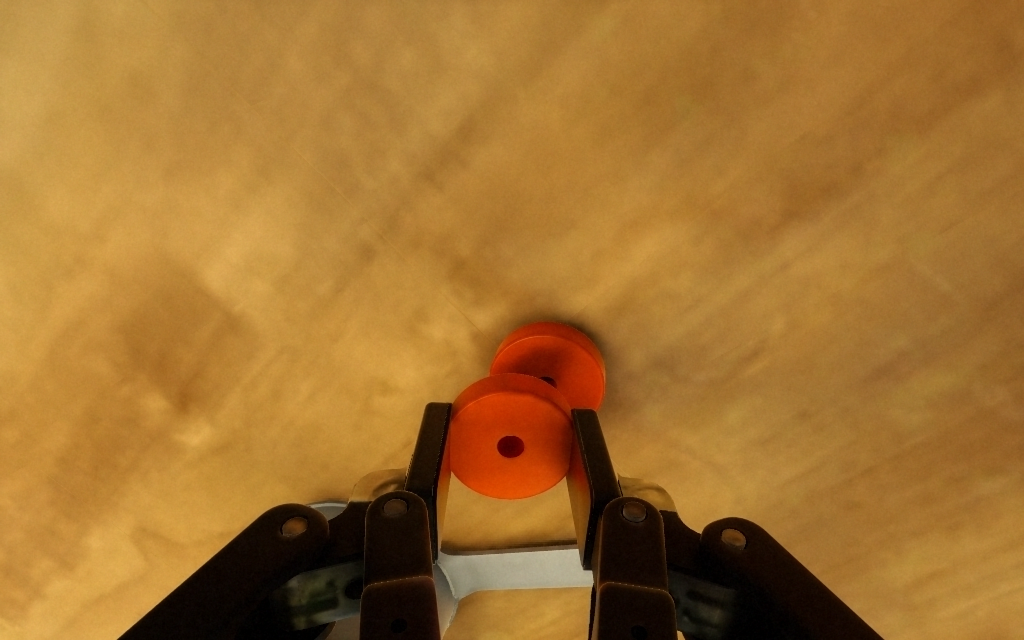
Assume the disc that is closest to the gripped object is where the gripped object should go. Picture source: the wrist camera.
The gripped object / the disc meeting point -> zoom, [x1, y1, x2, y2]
[390, 270, 700, 580]
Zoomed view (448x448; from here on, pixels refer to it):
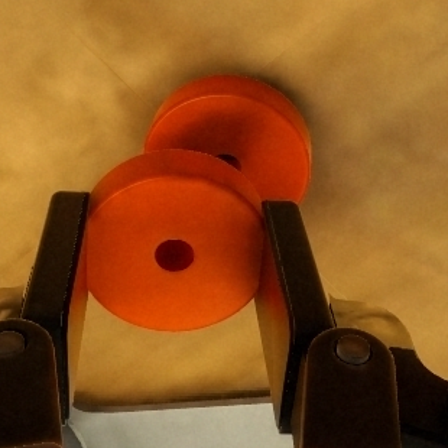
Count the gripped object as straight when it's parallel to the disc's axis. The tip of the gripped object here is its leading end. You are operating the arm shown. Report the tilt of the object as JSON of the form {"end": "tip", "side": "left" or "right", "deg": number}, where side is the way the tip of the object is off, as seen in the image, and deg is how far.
{"end": "tip", "side": "left", "deg": 10}
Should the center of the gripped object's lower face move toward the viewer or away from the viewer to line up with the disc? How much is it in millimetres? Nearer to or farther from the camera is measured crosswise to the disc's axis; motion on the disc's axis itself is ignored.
Toward, 4.0 mm
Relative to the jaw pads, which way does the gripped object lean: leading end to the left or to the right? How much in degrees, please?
0°
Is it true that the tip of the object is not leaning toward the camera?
Yes
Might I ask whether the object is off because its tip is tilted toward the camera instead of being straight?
No
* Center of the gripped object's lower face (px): (174, 226)
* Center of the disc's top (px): (224, 169)
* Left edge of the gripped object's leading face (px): (82, 212)
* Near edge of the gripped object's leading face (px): (191, 147)
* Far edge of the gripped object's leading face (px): (157, 298)
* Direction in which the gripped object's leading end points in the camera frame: [-0.01, -0.42, 0.91]
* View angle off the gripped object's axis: 35°
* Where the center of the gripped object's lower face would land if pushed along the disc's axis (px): (188, 176)
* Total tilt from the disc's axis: 10°
